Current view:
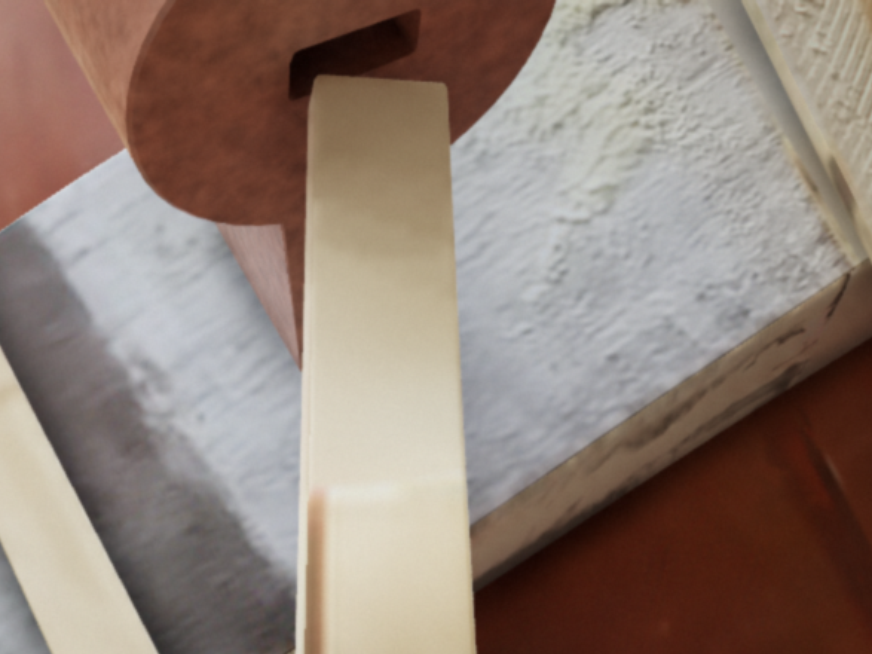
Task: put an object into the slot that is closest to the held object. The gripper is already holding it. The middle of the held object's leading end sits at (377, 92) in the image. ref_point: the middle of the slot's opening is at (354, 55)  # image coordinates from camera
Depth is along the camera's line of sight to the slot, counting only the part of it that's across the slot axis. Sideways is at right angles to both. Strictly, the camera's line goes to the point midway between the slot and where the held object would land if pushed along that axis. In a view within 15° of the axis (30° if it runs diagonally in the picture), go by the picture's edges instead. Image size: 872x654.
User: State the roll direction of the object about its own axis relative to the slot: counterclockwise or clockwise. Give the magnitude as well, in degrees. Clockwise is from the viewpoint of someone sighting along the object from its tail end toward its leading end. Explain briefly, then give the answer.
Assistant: Across its leading end, its midline runs from (310, 85) to (443, 98)
Matched to the slot, that would run from (310, 90) to (444, 93)
So it's rolled about 6° clockwise
Final answer: clockwise, 6°

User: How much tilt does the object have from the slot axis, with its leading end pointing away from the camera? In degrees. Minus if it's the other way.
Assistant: +12

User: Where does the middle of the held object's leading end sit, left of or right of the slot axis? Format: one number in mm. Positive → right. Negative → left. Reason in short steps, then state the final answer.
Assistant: Leading end at (377, 92), slot at (354, 55)
Gap along the axis ≈ 6.7 mm
Pushed straight in, it lands at (352, 53)
Its miss has a component of 1.3 px left
Scale that way ≈ 8.17 px/mm
Offset = 1.3 / 8.17 = 0.2 mm
Final answer: -0.2

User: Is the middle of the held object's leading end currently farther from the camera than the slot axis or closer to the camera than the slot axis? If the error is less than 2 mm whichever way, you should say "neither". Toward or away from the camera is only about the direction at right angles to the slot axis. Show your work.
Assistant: Leading end at (377, 92), slot at (354, 55)
Gap along the axis ≈ 6.7 mm
Pushed straight in, it lands at (352, 53)
Its miss has a component of 2.4 px closer to the camera
Scale that way ≈ 4.95 px/mm
Offset = 2.4 / 4.95 = 0.5 mm
Final answer: neither

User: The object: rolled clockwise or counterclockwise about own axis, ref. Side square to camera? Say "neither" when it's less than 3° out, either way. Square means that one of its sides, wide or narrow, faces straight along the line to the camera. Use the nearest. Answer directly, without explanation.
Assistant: clockwise

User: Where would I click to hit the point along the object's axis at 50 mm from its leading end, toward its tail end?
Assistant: (383, 445)

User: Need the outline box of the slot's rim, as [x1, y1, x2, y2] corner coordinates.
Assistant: [288, 10, 420, 98]

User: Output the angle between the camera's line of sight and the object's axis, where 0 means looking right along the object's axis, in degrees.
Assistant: 48°

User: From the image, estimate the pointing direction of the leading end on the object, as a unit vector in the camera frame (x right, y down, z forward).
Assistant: [-0.01, -0.90, 0.44]

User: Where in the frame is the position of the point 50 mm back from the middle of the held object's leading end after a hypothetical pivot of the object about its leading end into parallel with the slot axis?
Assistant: (583, 408)
